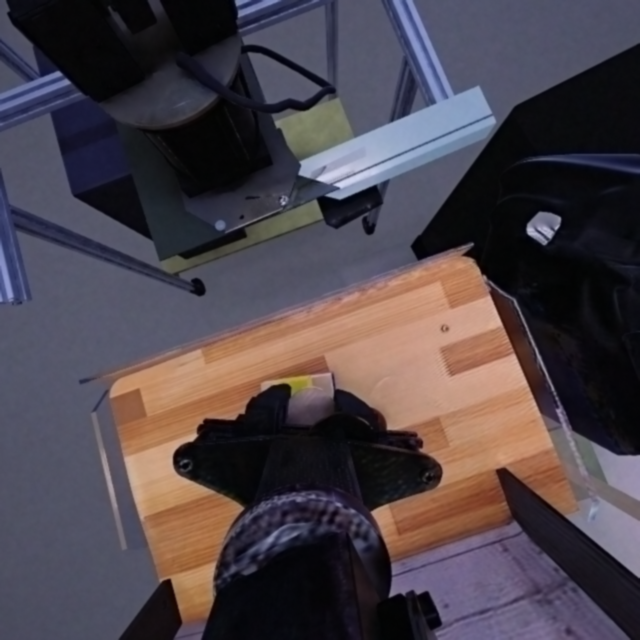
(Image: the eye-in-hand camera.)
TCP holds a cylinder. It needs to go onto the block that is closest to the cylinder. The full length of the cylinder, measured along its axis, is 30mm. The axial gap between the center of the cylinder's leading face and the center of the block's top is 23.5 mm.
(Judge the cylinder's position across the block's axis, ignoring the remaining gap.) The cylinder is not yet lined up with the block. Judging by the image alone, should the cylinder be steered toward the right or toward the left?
Toward the left
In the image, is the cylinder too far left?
No
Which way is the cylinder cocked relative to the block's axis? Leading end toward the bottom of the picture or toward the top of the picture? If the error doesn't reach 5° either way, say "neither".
down
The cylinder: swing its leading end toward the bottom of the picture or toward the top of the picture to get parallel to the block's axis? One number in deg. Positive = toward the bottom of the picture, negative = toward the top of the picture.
-6.3
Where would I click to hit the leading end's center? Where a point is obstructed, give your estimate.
[310, 409]
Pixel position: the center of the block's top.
[291, 401]
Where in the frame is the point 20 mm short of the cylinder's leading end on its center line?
[310, 412]
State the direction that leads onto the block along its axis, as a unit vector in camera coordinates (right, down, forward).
[0.07, 0.09, 0.99]
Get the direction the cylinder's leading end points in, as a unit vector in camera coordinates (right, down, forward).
[-0.04, 0.20, 0.98]
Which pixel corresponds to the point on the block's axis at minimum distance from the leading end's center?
[285, 407]
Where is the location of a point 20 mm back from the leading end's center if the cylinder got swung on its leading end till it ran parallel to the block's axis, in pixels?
[307, 416]
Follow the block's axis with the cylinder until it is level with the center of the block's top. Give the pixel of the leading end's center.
[313, 402]
